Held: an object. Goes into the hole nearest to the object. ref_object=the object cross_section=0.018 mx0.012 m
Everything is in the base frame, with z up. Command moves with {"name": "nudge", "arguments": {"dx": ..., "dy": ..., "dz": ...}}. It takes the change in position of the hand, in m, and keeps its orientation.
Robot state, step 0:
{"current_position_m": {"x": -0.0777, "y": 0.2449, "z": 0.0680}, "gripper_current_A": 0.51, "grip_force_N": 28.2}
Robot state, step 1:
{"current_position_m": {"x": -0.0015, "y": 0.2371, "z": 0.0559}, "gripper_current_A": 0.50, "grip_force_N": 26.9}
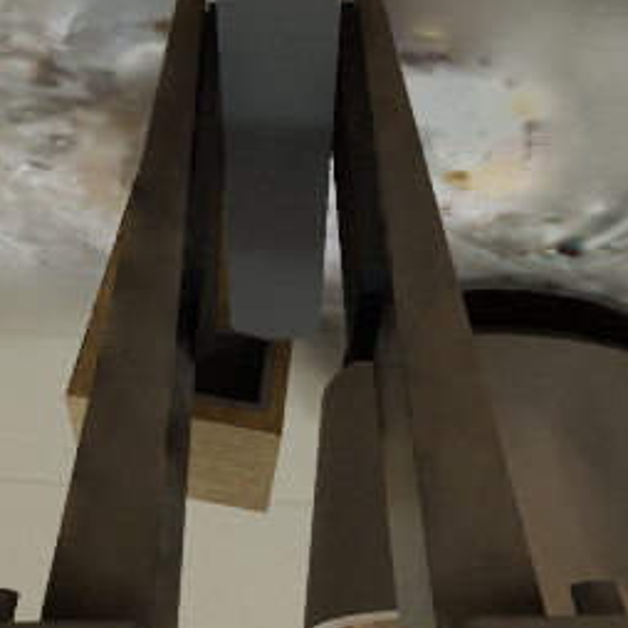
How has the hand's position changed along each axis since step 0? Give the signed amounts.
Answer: {"x": 0.0762, "y": -0.0078, "z": -0.0121}
